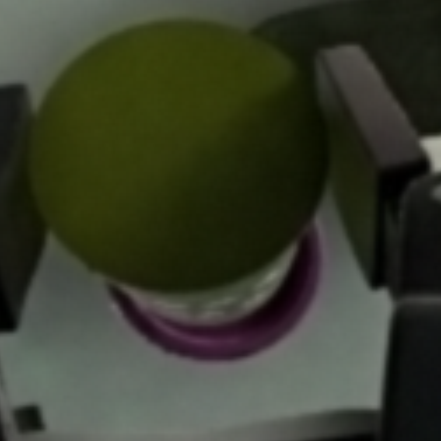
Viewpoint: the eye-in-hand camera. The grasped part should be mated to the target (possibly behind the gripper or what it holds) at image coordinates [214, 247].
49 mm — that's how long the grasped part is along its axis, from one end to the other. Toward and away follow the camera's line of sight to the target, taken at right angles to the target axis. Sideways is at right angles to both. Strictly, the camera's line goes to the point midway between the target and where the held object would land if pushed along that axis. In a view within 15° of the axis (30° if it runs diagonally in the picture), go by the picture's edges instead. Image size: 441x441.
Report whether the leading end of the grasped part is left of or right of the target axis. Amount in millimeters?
2.8 mm left
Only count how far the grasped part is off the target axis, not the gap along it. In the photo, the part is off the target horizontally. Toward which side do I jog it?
The right side
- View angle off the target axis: 15 degrees
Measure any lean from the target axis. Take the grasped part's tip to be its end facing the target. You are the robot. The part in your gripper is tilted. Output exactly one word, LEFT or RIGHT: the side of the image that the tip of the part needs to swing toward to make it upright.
LEFT
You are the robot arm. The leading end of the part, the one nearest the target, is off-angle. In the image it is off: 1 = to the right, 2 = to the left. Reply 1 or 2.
1
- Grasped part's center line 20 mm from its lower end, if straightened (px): x=217, y=217
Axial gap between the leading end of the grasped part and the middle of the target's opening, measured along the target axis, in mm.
Hard to tell from this far: probably 0 to 18 mm. A closer look would help.
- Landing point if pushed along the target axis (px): x=198, y=248
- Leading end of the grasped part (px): x=202, y=241
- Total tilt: 11 degrees
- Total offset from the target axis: 3.5 mm
